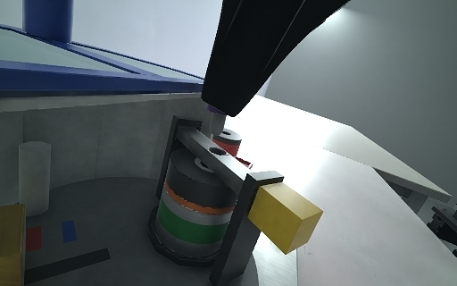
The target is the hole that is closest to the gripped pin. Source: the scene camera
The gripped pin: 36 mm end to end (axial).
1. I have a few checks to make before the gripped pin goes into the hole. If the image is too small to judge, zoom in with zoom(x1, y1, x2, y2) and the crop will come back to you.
zoom(160, 70, 260, 170)
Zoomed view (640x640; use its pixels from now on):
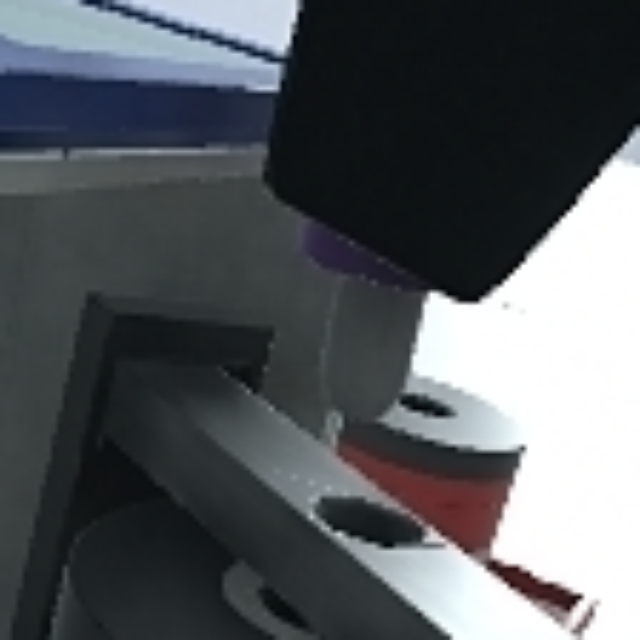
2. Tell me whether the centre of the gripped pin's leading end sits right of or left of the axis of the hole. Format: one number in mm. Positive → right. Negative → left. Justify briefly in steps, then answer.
Leading end at [355, 411], hole at [369, 520]
Gap along the axis ≈ 10.3 mm
Pushed straight in, it lands at [327, 508]
Its miss has a component of 43.5 px left
Scale that way ≈ 10.2 px/mm
Offset = 43.5 / 10.2 = 4.3 mm
Final answer: -4.3
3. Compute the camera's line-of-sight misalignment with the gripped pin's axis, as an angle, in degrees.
74 degrees
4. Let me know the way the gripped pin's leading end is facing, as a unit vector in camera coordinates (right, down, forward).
[-0.22, 0.93, 0.30]
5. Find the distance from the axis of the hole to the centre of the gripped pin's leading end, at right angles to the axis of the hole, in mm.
4.3 mm
